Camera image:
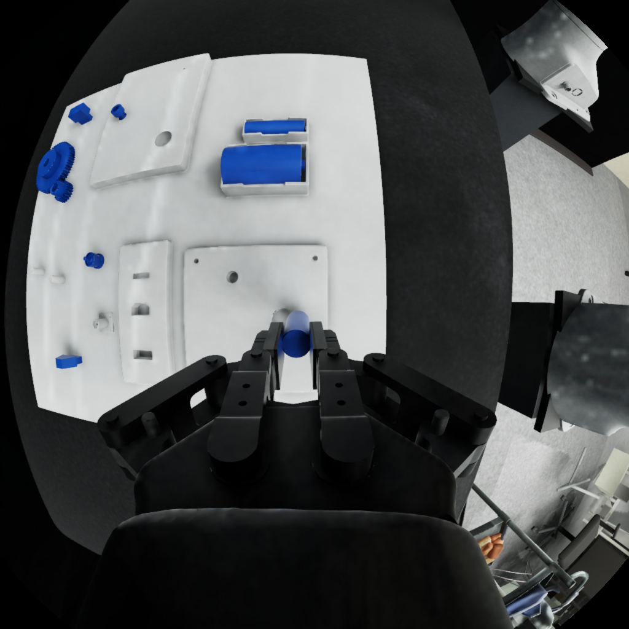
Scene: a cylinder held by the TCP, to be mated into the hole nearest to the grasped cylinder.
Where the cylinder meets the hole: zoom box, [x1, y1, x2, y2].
[250, 280, 350, 380]
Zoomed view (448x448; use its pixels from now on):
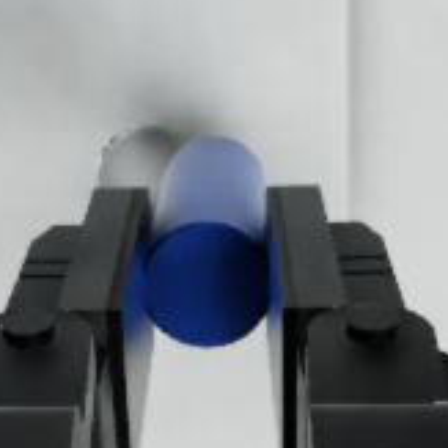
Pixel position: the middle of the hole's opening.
[147, 179]
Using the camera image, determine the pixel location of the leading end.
[215, 185]
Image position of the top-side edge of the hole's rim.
[146, 126]
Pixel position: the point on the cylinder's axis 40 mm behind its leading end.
[208, 263]
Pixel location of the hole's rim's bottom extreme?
[147, 232]
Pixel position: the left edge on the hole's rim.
[94, 179]
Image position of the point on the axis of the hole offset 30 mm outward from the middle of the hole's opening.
[137, 192]
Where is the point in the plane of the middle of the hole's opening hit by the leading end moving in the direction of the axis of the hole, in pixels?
[214, 182]
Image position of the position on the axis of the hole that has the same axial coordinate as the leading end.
[145, 182]
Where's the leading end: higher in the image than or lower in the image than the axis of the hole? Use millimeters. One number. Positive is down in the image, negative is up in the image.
0.5
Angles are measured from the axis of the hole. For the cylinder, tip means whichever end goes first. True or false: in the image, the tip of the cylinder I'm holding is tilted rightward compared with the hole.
True
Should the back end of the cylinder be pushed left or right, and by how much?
Right, 1.7°
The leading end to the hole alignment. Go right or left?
left
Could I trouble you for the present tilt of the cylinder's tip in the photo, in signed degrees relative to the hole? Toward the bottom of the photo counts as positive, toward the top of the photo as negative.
-10.6°
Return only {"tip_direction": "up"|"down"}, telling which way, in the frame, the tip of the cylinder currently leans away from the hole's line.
{"tip_direction": "up"}
